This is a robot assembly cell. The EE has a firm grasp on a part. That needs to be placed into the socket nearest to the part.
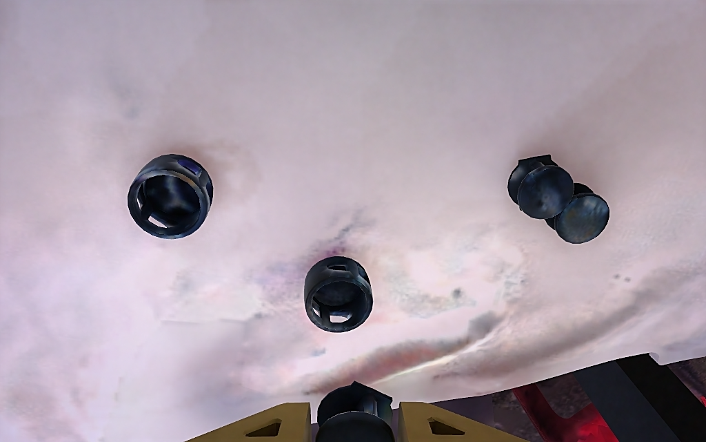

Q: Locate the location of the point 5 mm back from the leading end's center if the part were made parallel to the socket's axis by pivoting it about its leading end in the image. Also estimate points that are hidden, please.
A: (357, 436)
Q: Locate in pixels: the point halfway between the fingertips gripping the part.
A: (354, 420)
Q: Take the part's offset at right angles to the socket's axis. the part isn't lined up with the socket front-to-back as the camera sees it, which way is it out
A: forward, toward the camera
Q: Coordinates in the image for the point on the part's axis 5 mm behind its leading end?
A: (355, 436)
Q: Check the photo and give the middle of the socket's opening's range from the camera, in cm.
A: 12.7 cm
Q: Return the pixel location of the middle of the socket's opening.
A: (339, 306)
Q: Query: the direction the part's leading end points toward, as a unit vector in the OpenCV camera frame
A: [0.00, -0.41, 0.91]
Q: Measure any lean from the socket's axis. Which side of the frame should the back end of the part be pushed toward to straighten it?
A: Right
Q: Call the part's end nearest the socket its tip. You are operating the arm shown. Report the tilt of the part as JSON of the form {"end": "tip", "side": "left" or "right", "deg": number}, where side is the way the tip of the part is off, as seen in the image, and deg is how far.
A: {"end": "tip", "side": "right", "deg": 5}
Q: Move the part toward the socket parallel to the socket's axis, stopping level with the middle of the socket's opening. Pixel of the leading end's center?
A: (339, 300)
